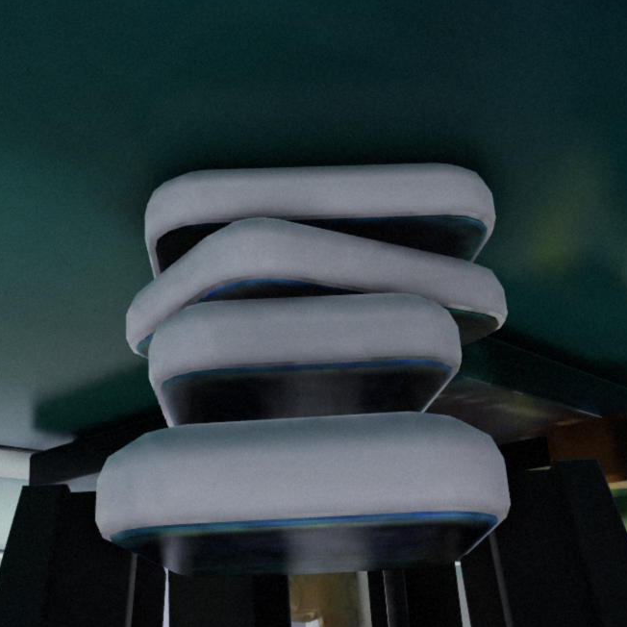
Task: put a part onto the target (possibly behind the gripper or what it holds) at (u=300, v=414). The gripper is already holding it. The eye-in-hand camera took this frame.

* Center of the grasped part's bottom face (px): (306, 455)
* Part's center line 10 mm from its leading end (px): (310, 547)
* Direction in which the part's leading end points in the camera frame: [-0.04, -0.93, 0.37]
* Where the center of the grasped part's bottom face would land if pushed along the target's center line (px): (300, 376)
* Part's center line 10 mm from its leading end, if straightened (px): (312, 548)
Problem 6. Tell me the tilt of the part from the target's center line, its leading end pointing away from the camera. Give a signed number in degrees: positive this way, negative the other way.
2
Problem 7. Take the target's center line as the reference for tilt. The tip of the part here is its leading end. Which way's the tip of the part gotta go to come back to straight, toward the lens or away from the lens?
Toward
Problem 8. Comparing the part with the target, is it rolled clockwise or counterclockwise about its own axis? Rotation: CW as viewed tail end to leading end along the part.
Counterclockwise
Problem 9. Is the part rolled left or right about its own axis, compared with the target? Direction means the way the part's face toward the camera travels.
Left
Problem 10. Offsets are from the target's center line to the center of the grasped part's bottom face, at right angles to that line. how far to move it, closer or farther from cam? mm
farther, 19.5 mm
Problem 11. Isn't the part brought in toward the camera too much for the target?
Yes
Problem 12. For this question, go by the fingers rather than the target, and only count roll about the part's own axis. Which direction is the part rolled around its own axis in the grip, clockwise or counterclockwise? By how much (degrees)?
3° counterclockwise
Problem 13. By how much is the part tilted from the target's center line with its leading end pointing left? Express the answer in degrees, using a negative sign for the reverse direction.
-1
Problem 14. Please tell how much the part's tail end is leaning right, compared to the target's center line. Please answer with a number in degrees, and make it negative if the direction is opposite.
-1
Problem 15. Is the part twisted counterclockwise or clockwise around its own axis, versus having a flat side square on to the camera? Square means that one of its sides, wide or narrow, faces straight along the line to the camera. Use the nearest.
Counterclockwise
